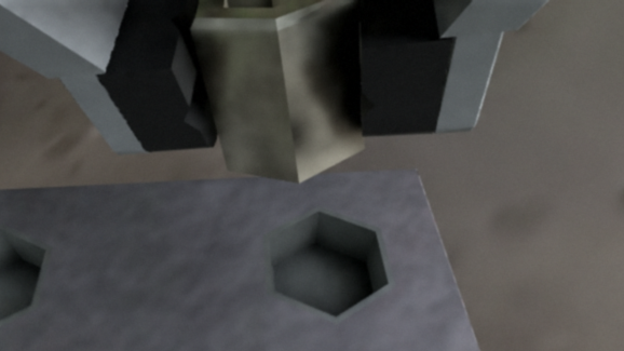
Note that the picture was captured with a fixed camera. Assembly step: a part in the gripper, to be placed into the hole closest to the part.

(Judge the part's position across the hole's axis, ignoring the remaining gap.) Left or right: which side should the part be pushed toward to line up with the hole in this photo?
right
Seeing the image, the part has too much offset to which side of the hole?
The left
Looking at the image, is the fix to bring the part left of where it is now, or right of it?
The fix is to bring it right.
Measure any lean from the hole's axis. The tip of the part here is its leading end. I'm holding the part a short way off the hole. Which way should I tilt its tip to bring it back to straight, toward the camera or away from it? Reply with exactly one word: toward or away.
away
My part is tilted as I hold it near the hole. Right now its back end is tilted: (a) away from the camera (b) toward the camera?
a
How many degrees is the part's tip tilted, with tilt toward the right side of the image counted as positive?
10°
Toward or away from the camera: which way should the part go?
Away from the camera
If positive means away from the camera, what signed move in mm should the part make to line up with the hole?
+2.1 mm
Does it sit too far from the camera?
No.
